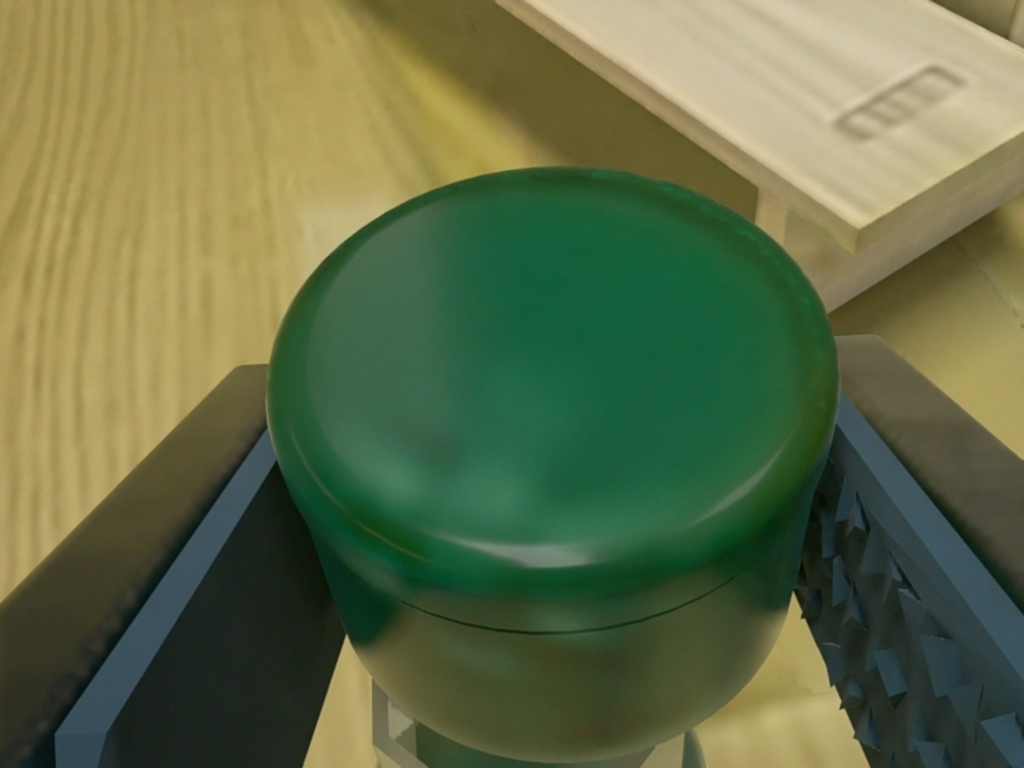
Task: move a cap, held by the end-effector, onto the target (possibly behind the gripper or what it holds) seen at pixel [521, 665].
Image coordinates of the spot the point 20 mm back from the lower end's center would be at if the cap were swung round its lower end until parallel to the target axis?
(549, 368)
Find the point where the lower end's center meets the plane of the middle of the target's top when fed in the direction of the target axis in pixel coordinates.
(569, 666)
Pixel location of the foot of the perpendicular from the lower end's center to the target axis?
(506, 544)
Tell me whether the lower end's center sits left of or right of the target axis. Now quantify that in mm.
Right, 4.2 mm
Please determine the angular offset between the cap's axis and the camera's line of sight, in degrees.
33°
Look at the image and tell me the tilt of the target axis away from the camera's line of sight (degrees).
28°
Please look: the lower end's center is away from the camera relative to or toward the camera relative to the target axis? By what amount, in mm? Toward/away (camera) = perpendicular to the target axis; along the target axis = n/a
Toward, 0.6 mm
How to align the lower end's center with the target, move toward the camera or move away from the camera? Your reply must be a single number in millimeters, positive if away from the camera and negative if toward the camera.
+0.6
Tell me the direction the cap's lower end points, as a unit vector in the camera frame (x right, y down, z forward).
[0.07, 0.66, 0.75]
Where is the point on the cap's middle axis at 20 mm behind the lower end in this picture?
(549, 369)
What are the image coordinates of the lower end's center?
(561, 546)
